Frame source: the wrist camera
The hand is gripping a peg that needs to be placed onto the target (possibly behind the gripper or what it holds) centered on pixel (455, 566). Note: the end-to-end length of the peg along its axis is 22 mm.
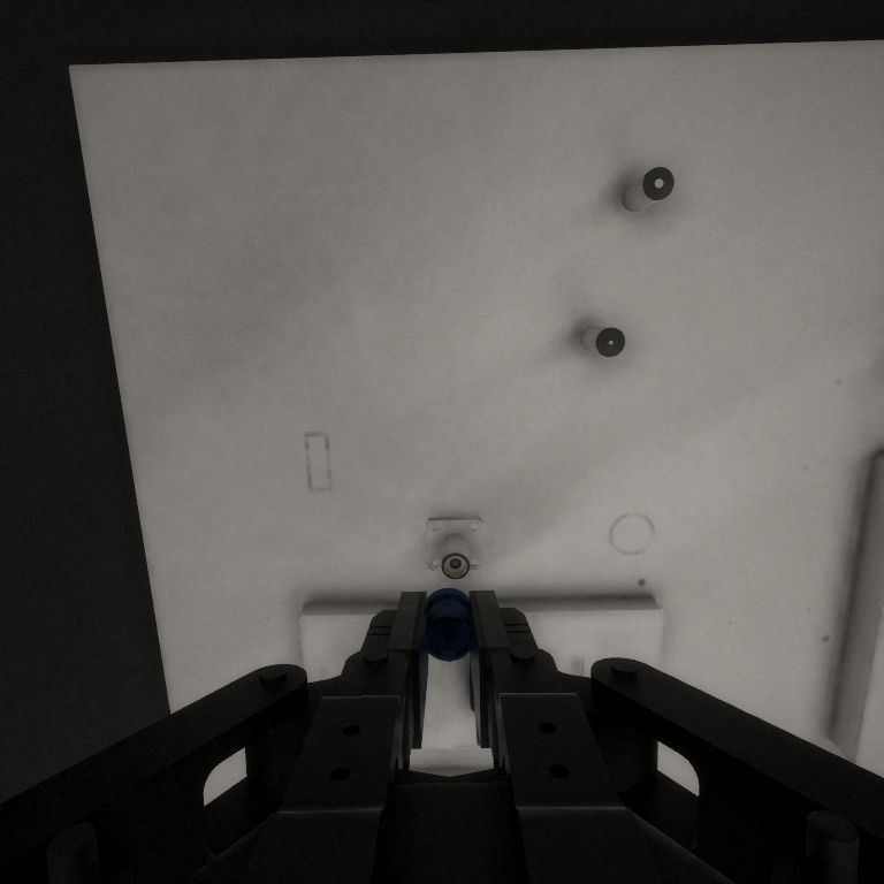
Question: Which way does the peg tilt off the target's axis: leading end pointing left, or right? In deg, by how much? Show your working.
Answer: Leading end at (448, 609)
20 mm back along its center line: (449, 650)
If it were straight, that would be at (448, 651)
The difference has a component of 0.7 px right
At about 3.99 px/mm, that's 0.7 / 3.99 = 0.2 mm
Its tail end leans asin(0.2 / 20) = 1° that way, so its leading end points left
Answer: left, 1°

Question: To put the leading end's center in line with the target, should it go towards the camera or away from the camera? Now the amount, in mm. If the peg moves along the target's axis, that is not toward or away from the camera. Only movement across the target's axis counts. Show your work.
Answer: Leading end at (448, 609), target at (455, 566)
Gap along the axis ≈ 7.2 mm
Pushed straight on, it lands at (448, 597)
Its miss has a component of 30.3 px away from the camera
Scale that way ≈ 3.09 px/mm
Offset = 30.3 / 3.09 = 9.8 mm
Answer: towards, 9.8 mm
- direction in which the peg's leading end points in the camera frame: [0.00, -0.22, 0.98]
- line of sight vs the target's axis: 26°
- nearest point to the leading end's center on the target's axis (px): (455, 578)
